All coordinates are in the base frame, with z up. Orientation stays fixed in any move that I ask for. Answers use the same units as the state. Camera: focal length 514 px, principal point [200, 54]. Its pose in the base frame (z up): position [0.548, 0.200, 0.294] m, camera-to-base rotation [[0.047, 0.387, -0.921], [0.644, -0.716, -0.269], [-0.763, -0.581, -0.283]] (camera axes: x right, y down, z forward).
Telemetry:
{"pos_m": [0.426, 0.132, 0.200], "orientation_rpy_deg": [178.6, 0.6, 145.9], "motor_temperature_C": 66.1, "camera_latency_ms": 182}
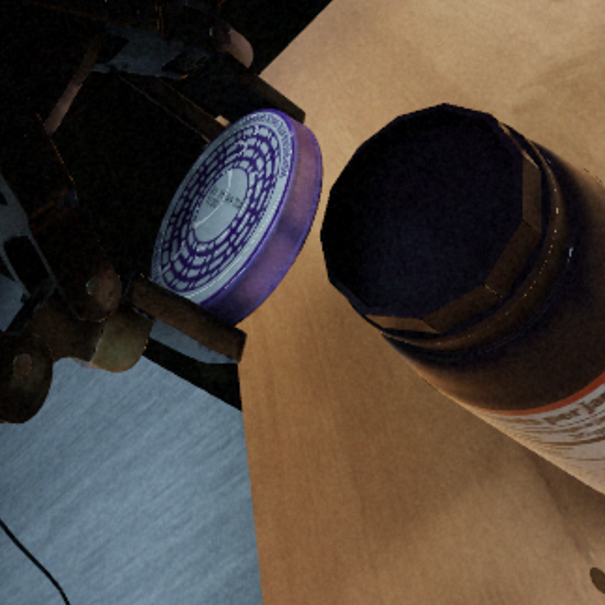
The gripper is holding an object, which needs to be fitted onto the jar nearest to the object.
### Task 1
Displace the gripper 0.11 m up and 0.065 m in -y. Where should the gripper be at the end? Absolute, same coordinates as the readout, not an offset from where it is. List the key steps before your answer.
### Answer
Now at [0.426, 0.132, 0.200]
Move by [0.000, -0.065, 0.110]
x: 0.426 + 0.000 = 0.426
y: 0.132 - 0.065 = 0.067
z: 0.200 + 0.110 = 0.310
Final answer: [0.426, 0.067, 0.310]
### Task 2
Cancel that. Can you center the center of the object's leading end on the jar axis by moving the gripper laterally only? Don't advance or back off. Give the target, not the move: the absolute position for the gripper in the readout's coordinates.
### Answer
[0.443, 0.172, 0.200]
